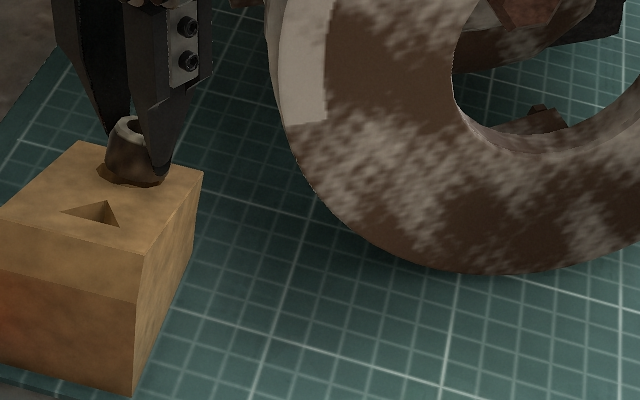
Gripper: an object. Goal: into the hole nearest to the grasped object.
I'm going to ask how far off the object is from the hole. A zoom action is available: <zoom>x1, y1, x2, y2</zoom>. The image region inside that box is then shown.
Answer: <zoom>20, 90, 190, 260</zoom>
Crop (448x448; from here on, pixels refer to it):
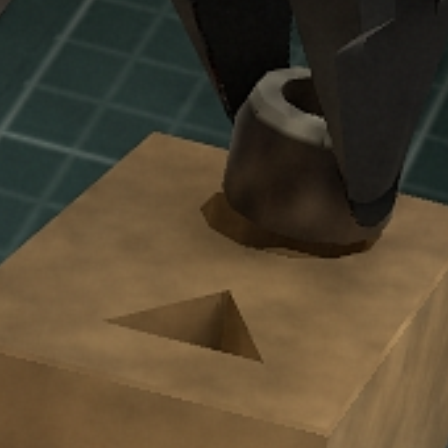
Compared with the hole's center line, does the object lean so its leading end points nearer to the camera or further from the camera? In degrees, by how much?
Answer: 4° further
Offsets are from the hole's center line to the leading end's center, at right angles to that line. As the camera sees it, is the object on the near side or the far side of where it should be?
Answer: the near side
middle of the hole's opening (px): (291, 221)
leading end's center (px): (306, 203)
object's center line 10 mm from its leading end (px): (324, 123)
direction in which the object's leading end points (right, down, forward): [-0.27, 0.87, 0.42]
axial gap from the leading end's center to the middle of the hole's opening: 0.004 m
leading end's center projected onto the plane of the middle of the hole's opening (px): (302, 232)
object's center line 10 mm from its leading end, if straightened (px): (320, 120)
